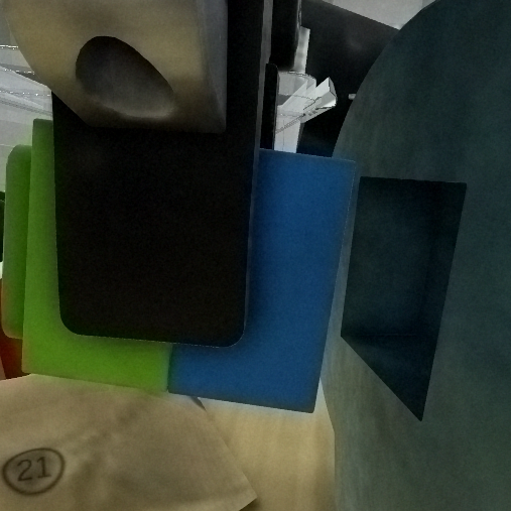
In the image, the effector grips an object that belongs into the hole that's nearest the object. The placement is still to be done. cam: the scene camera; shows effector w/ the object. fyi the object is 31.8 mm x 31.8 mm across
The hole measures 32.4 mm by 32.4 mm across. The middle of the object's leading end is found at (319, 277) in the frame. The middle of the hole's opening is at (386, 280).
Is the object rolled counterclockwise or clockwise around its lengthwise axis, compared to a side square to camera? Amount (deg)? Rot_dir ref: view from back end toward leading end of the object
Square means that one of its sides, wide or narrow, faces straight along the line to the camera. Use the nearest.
Clockwise, 6.7 deg
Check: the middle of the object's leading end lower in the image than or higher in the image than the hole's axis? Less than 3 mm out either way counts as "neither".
neither
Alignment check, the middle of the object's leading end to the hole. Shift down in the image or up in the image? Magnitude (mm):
Down, 0.3 mm
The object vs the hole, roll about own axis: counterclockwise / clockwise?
Counterclockwise
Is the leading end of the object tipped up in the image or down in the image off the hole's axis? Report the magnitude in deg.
Down, 6.5 deg
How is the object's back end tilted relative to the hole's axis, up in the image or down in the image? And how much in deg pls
Up, 6.5 deg
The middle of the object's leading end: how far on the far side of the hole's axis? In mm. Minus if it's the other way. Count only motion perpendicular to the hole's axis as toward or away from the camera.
-0.6
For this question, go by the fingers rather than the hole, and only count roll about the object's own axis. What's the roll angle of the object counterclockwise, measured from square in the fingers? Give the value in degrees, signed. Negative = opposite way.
+6.5
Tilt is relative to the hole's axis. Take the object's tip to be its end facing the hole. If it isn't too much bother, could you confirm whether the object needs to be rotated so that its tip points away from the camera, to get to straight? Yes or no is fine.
Yes
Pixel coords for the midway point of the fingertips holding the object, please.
(195, 292)
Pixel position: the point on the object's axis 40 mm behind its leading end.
(71, 242)
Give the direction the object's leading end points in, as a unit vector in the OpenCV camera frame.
[0.99, 0.14, -0.01]
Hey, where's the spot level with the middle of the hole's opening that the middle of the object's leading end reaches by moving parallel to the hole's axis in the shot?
(387, 278)
